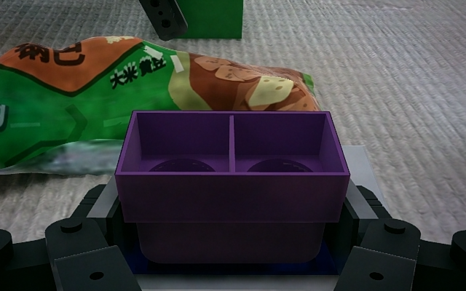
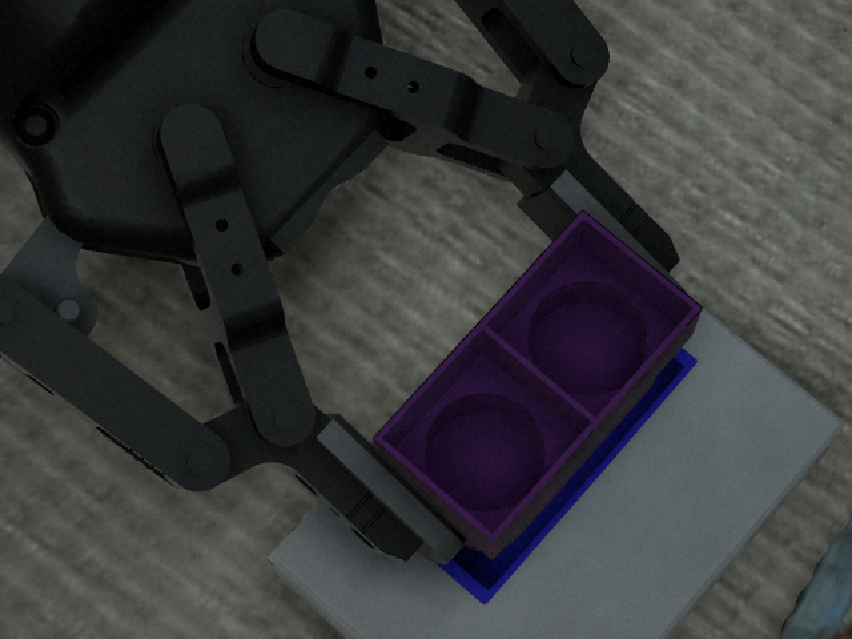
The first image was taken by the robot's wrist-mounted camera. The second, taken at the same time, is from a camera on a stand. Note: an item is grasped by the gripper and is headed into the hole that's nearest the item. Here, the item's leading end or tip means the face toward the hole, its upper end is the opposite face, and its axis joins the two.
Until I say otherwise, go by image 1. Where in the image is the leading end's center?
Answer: [230, 230]
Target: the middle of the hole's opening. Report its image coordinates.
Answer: [235, 231]
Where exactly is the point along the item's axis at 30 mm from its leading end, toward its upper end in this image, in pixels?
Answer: [231, 163]
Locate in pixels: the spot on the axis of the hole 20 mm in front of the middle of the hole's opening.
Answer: [237, 189]
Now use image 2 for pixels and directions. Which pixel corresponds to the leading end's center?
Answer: [533, 420]
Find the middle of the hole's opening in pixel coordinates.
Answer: [529, 428]
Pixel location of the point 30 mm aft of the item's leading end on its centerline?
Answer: [537, 384]
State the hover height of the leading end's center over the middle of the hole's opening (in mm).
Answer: 1 mm
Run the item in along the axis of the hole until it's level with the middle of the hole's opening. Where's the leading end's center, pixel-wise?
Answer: [533, 421]
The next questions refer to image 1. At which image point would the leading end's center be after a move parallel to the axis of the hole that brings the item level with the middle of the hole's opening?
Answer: [230, 232]
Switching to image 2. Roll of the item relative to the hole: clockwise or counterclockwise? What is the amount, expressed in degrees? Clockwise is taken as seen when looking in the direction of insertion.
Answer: 0°
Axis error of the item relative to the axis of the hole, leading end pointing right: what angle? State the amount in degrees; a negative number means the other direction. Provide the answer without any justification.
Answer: -1
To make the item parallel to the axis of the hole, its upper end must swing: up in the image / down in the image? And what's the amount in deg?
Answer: 0°
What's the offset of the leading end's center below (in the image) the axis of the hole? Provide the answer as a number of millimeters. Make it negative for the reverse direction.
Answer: -1
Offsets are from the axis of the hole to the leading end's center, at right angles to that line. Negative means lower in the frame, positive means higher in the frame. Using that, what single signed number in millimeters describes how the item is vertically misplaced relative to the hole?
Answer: +1 mm
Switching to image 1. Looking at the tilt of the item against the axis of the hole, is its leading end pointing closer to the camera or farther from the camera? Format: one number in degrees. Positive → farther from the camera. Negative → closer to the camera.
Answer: 0
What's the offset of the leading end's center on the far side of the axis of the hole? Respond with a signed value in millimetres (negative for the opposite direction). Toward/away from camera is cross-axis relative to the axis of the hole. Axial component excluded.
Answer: 0
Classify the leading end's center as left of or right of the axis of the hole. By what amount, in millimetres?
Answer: left, 2 mm
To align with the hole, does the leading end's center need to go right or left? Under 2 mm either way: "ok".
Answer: ok
